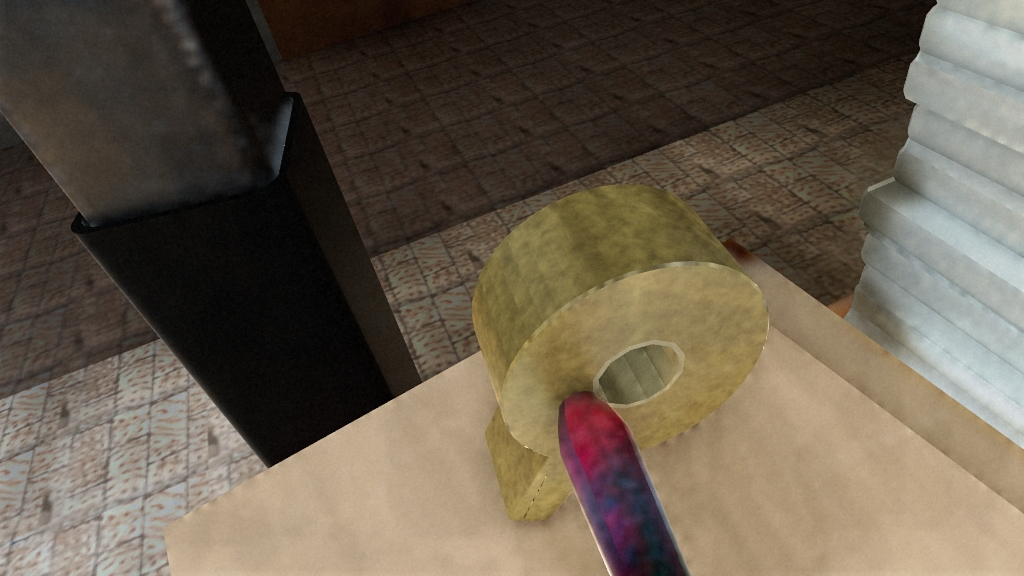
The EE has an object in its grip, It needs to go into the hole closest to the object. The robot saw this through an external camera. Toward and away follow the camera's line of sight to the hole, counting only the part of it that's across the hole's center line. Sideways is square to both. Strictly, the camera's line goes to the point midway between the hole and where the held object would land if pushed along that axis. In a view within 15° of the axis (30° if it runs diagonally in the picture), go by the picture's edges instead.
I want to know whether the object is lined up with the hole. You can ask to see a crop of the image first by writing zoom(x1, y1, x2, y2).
zoom(390, 196, 770, 576)
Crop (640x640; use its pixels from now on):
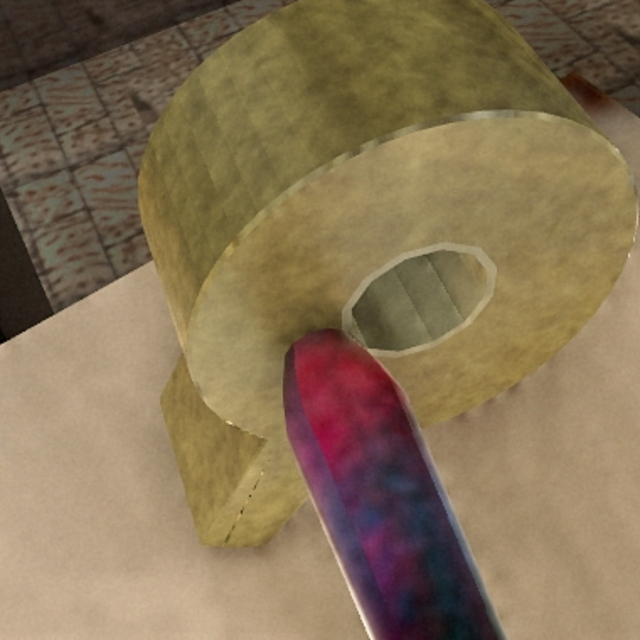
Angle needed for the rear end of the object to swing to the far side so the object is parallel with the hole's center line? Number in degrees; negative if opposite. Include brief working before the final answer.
If it were straight, the object would be seen about 56° from end-on
It's seen about 56° from end-on
Its rear end leans 56 - 56 = 0°
=> 0
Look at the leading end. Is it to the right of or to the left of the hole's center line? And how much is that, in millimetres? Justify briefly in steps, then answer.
Leading end at (318, 351), hole at (419, 302)
Gap along the axis ≈ 1.1 mm
Pushed straight in, it lands at (315, 345)
Its miss has a component of 112.1 px left
Scale that way ≈ 7.27 px/mm
Offset = 112.1 / 7.27 = 15.4 mm
=> Left, 15.4 mm
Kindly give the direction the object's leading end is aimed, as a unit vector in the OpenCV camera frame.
[-0.26, -0.65, 0.71]
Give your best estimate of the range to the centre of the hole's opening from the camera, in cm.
15.2 cm
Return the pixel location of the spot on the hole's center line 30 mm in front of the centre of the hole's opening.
(522, 491)
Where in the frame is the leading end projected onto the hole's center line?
(422, 308)
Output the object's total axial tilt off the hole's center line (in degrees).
1°
